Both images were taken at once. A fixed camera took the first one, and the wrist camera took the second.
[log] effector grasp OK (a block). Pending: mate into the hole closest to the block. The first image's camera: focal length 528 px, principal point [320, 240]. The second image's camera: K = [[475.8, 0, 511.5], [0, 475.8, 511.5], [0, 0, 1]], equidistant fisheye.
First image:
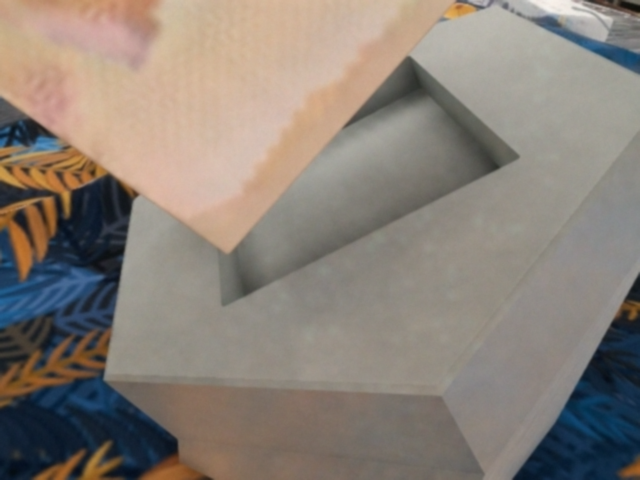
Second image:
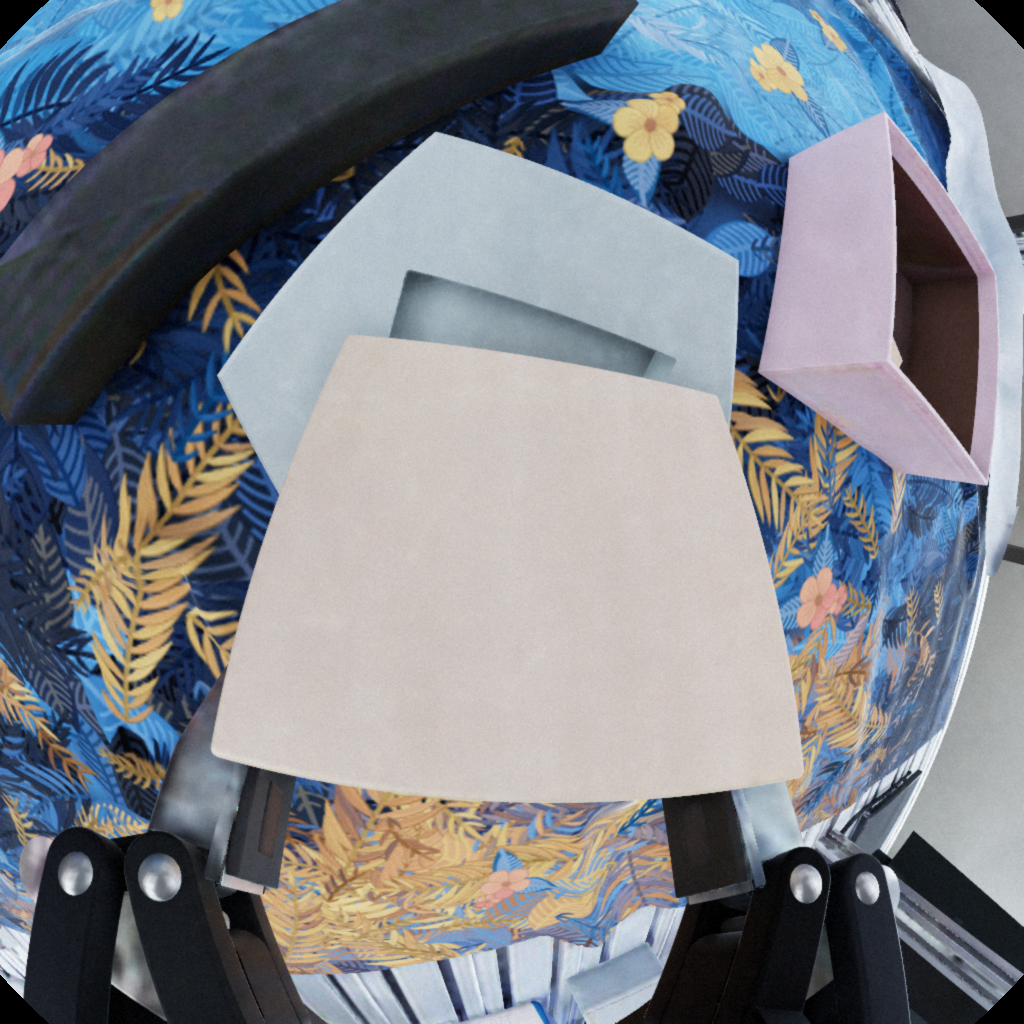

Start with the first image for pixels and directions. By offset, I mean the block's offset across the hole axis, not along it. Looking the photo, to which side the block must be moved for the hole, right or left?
Left
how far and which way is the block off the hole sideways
1 mm right
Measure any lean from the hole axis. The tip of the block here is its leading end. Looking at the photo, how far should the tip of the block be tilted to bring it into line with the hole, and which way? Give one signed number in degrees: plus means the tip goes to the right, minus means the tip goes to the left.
-18°
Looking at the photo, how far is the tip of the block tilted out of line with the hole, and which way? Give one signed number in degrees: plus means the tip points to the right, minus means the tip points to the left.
18°
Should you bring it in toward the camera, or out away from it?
In toward the camera
